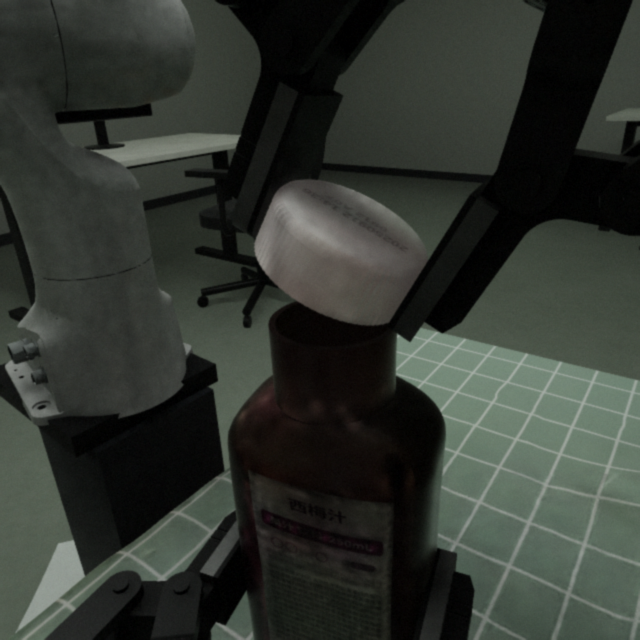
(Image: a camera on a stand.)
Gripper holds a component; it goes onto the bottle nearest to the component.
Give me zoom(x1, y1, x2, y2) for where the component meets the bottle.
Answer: zoom(220, 170, 460, 410)
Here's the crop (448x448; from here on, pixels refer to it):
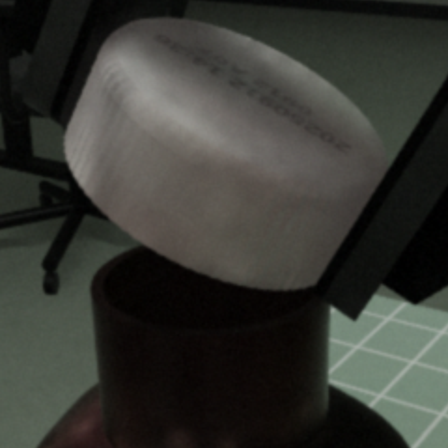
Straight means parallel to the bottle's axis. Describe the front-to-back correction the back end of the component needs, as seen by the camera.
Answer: Leaning away from the camera
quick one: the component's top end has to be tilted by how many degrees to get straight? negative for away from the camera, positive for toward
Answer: -10°
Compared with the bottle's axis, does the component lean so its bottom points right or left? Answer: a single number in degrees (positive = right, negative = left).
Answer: -25
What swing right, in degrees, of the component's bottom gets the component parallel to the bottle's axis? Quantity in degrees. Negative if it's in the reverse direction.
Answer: 25
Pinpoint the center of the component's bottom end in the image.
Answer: (206, 192)
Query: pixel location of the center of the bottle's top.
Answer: (210, 279)
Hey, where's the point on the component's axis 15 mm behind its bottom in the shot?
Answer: (252, 99)
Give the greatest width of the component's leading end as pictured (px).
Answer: 302 px
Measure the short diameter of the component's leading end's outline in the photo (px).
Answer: 139 px
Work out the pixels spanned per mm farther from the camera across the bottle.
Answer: 2.9
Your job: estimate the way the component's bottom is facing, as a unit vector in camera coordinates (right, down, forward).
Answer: [-0.39, 0.75, 0.53]
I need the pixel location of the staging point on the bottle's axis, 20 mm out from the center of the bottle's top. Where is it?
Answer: (206, 144)
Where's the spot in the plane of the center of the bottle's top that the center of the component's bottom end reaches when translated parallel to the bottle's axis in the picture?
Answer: (208, 279)
